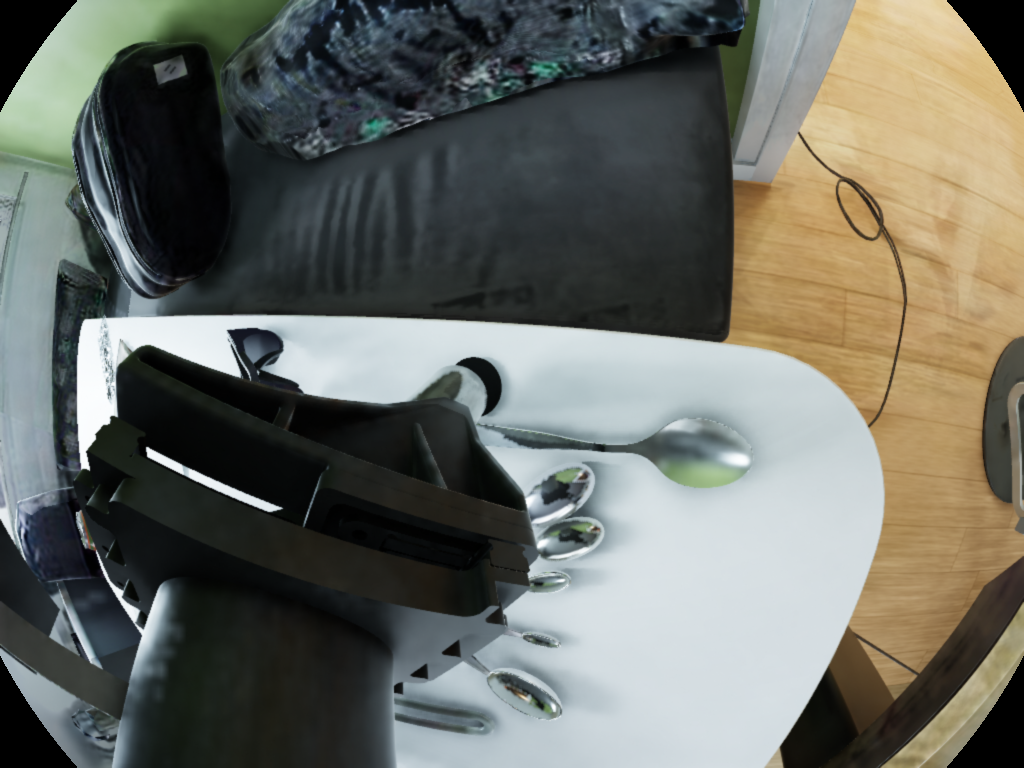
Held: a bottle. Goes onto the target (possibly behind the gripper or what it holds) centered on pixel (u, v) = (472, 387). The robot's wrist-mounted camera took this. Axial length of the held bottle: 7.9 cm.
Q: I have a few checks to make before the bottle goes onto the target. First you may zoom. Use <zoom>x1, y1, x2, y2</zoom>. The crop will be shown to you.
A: <zoom>420, 320, 550, 450</zoom>
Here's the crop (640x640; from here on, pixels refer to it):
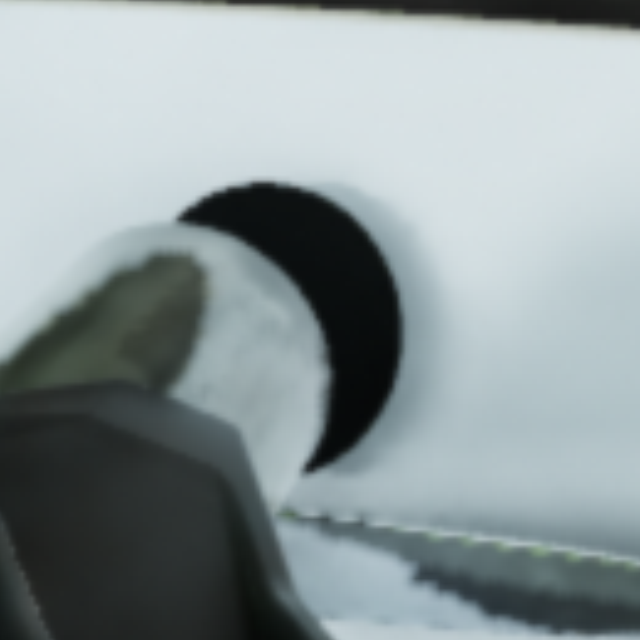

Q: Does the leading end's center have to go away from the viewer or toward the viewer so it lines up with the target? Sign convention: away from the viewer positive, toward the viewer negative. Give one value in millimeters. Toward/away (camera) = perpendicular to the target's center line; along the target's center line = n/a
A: -3.1

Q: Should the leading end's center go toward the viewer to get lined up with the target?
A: yes

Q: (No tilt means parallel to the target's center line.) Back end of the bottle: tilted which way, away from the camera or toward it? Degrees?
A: Toward the camera, 8°

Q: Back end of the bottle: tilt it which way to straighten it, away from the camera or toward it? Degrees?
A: Away from the camera, 8°

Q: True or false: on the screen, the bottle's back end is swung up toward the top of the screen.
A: False

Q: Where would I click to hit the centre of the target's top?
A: x=259, y=331

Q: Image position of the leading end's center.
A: x=181, y=370

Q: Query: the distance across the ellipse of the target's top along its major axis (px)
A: 299

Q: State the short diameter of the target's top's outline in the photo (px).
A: 268

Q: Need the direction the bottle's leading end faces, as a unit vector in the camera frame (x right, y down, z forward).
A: [0.18, -0.34, 0.92]

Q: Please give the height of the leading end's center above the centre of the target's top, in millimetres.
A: 13.0

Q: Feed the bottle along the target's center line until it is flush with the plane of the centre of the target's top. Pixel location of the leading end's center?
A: x=236, y=366

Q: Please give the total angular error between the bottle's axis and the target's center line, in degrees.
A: 22
